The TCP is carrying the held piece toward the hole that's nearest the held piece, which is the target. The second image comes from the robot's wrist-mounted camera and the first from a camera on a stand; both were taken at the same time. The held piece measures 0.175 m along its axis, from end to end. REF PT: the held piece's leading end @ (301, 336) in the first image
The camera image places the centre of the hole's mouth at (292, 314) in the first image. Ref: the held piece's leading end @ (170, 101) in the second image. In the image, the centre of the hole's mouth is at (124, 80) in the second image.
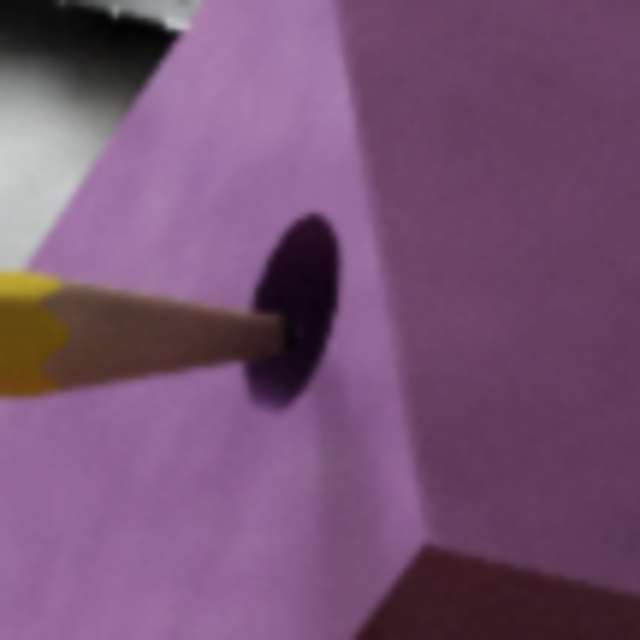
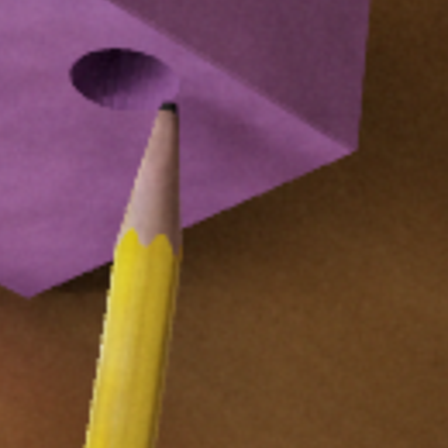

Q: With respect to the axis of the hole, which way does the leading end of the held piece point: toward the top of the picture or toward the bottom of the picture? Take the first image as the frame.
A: up

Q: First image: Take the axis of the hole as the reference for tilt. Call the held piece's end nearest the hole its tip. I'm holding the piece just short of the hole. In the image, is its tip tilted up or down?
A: Up

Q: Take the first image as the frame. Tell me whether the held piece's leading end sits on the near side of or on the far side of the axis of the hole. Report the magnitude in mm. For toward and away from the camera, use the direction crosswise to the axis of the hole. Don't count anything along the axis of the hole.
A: near side, 5.2 mm

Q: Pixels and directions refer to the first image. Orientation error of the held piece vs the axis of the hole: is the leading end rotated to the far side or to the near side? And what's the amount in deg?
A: near side, 1°

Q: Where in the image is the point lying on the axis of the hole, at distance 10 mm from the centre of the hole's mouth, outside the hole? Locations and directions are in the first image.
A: (141, 277)

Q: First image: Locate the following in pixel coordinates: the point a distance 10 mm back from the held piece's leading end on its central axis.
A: (142, 336)

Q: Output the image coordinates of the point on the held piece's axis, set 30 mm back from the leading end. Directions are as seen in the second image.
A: (126, 375)

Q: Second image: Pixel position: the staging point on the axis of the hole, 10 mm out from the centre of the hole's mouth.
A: (110, 158)

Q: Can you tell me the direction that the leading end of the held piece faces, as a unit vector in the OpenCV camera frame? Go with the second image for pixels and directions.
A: [0.14, -0.88, 0.45]

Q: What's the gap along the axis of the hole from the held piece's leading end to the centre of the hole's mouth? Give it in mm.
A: 1.4 mm

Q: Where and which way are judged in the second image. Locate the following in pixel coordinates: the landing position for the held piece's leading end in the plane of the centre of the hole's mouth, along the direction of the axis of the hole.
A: (171, 90)

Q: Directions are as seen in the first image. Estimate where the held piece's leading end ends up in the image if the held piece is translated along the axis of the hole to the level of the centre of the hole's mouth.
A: (322, 341)
